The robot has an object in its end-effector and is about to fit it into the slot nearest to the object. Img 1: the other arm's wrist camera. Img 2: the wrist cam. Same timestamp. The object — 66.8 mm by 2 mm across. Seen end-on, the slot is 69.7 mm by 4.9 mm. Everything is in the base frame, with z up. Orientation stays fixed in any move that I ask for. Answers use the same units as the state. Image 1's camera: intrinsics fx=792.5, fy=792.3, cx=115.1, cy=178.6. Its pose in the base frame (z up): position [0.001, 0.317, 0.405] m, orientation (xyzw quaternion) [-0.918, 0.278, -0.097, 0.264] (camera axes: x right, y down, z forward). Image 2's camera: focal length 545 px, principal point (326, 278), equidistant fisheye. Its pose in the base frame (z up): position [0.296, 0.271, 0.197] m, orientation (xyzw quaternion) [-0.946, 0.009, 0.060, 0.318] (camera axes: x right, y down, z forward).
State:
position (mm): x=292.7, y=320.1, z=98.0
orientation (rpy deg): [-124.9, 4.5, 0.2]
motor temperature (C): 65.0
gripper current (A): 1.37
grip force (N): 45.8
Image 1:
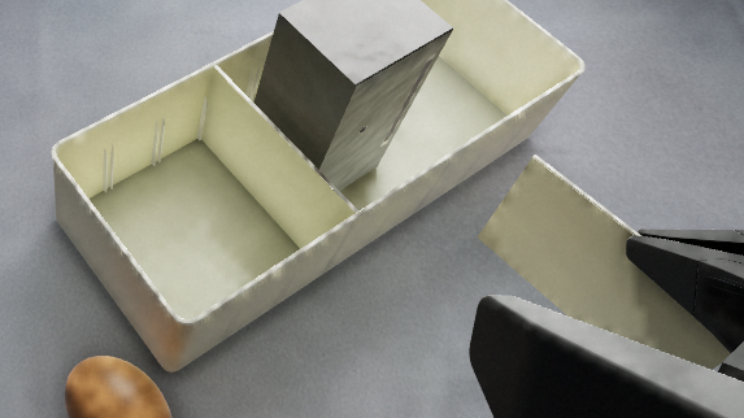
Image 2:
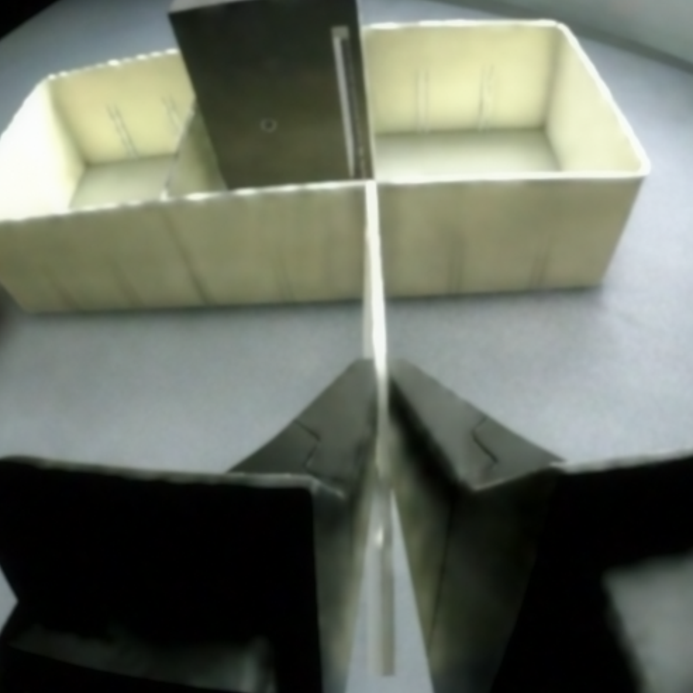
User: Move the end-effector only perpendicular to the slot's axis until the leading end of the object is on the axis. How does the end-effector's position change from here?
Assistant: x=-4.1, y=0.0, z=7.1
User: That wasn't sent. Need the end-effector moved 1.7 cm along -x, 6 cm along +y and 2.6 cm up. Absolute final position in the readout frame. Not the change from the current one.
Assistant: x=275.7, y=380.1, z=124.0
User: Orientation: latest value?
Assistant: [-124.9, 4.5, 0.2]
